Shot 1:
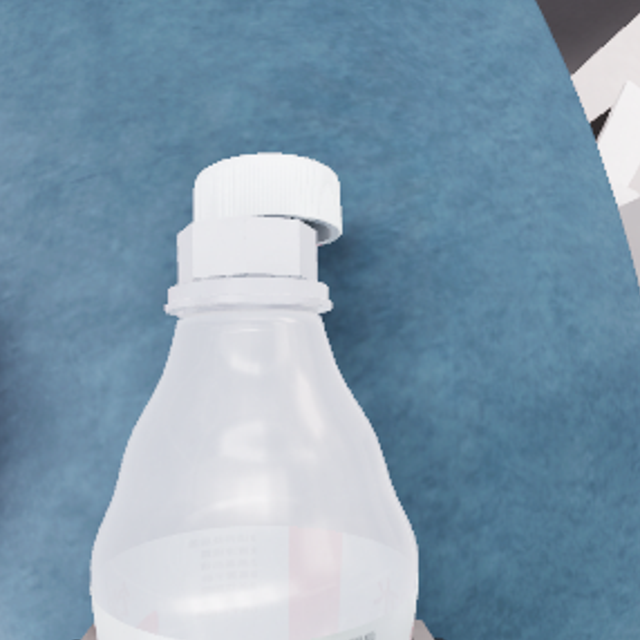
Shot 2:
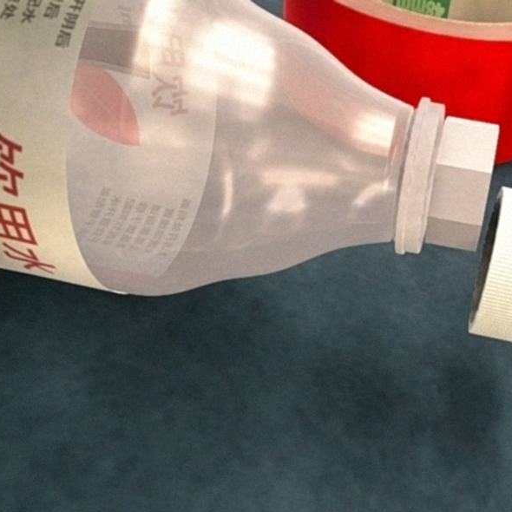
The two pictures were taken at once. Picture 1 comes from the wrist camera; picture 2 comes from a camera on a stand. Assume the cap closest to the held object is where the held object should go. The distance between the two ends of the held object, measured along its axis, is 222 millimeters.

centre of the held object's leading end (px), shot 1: (246, 230)
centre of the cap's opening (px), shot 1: (267, 234)
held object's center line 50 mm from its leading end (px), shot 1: (251, 479)
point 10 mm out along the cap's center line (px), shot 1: (268, 277)
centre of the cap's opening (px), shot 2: (485, 259)
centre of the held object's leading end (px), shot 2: (487, 188)
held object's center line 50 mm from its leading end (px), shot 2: (248, 146)
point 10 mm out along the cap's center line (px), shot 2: (439, 249)
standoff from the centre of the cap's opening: 3 mm
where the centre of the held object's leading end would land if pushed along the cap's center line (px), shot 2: (502, 191)
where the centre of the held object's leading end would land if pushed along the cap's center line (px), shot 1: (246, 215)
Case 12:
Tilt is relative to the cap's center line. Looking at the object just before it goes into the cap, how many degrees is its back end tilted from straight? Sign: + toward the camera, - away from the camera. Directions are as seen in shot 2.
-2°
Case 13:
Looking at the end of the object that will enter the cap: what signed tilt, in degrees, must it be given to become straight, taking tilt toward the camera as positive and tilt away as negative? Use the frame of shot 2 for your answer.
-2°
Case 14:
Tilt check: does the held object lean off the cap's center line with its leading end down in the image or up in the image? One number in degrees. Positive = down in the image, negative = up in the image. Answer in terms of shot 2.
-3
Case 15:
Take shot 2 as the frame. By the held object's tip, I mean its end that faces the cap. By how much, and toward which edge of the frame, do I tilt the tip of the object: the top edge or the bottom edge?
3° toward the bottom edge
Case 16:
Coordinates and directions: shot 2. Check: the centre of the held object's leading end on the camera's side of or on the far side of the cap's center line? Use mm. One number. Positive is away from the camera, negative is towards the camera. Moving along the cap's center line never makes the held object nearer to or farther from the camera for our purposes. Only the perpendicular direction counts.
-5
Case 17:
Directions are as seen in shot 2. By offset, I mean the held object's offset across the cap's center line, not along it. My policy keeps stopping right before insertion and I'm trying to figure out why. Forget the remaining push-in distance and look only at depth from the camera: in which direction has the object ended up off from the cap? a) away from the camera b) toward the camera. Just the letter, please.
b
